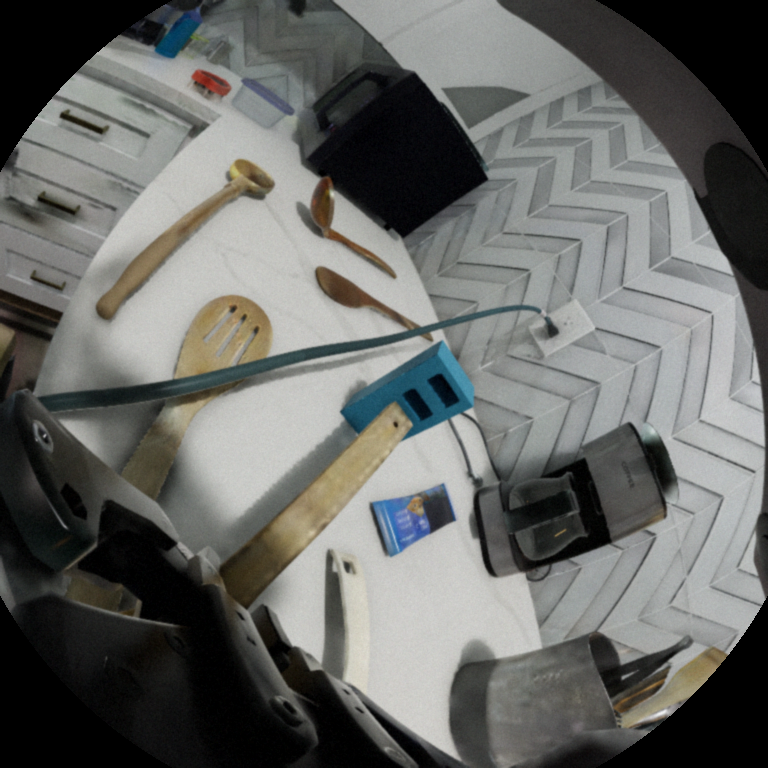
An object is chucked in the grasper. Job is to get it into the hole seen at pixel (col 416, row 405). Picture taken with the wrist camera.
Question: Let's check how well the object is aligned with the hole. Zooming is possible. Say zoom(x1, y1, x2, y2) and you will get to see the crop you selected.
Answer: zoom(330, 360, 450, 480)
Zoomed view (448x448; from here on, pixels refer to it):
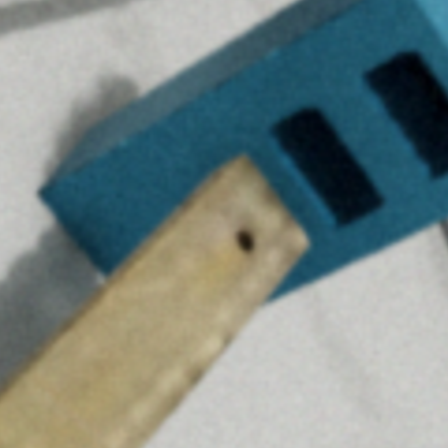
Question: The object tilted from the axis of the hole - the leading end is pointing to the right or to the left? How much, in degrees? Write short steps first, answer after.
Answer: Leading end at [264, 204]
50 mm back along its center line: [147, 329]
If it were straight, that would be at [196, 349]
The difference has a component of 53.9 px to the left
At about 5.66 px/mm, that's 53.9 / 5.66 = 9.5 mm
Its tail end leans asin(9.5 / 50) = 11° that way, so its leading end points to the right
Answer: Right, 11 deg
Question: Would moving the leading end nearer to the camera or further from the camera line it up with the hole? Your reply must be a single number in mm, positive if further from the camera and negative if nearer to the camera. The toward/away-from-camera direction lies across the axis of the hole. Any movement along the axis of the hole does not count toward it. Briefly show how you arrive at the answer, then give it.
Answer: Leading end at [264, 204], hole at [324, 168]
Gap along the axis ≈ 14.7 mm
Pushed straight in, it lands at [280, 171]
Its miss has a component of 19.7 px further from the camera
Scale that way ≈ 3.84 px/mm
Offset = 19.7 / 3.84 = 5.1 mm
Answer: -5.1
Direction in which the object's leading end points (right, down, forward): [0.46, -0.36, 0.81]
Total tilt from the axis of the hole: 11 deg
